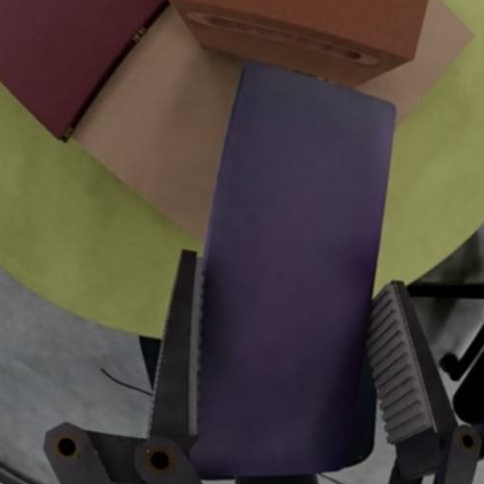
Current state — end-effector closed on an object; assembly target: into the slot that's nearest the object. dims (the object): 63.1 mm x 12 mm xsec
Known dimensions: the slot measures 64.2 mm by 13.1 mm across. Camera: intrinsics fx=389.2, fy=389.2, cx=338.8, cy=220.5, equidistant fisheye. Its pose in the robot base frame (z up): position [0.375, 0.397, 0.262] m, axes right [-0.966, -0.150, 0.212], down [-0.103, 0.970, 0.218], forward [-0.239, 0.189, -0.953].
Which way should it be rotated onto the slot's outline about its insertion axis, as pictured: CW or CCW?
CCW
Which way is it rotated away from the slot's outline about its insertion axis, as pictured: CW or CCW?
CW
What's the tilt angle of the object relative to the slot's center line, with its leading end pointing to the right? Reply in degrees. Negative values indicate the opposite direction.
-3
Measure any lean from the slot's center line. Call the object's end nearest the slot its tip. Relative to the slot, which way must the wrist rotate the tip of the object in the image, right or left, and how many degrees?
Right, 3 degrees
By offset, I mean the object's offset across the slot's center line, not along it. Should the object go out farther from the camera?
Yes
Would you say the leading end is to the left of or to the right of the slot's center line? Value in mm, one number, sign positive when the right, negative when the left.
19.9
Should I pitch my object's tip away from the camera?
No.
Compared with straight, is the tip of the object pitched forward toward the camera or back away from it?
The tip is pitched back away from the camera.
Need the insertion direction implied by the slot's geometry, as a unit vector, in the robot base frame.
[-0.10, -0.99, 0.00]
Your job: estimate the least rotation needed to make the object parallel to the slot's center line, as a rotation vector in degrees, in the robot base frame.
[-17, 2, -2]
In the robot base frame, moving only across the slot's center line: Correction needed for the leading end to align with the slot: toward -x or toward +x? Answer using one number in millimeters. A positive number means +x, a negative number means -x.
19.6
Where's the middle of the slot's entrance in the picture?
(282, 36)
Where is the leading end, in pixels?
(323, 83)
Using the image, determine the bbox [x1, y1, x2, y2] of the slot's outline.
[202, 14, 364, 60]
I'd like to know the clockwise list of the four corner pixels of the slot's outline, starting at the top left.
(202, 14), (364, 54), (356, 60), (206, 23)
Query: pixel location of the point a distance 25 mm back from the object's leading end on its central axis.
(312, 143)
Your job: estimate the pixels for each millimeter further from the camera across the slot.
0.7
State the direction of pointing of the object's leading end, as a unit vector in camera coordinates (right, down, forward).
[0.14, -0.98, 0.11]
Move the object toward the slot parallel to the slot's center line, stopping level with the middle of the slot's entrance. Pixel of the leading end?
(332, 47)
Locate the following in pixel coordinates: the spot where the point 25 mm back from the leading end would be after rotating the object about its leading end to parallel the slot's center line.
(306, 145)
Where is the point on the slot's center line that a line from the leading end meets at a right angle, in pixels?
(272, 71)
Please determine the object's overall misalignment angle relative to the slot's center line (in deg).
17 degrees
